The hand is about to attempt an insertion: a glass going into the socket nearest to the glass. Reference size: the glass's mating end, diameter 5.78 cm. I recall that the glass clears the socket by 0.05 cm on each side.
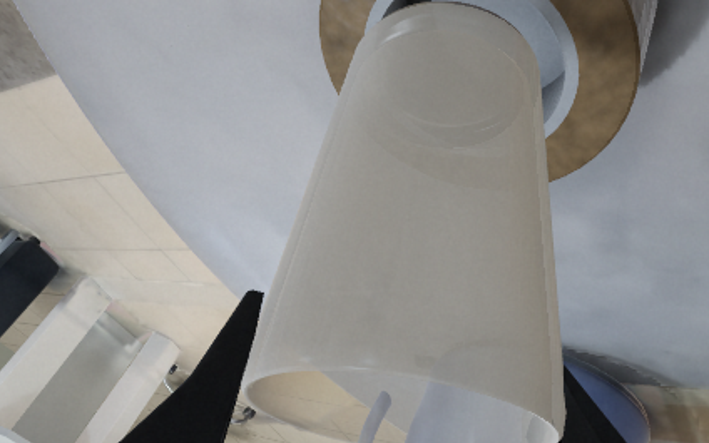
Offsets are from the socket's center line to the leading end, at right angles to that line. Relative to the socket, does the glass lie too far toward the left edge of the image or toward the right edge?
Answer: It lies too far toward the left edge.
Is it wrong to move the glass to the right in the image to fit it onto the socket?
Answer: No
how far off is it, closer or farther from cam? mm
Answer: closer, 2.5 mm
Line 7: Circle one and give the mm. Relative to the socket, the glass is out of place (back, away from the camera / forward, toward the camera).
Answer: Forward, toward the camera, 2.5 mm
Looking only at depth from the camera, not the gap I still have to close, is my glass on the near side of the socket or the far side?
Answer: It's on the near side.
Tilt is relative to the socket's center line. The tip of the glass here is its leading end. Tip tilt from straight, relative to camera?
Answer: 4° toward the camera.
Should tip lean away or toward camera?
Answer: away
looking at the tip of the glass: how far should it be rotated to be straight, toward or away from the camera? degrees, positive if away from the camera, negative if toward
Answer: +4°
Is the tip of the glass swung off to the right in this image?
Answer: No.
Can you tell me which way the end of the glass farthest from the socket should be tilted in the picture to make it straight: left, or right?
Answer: Left
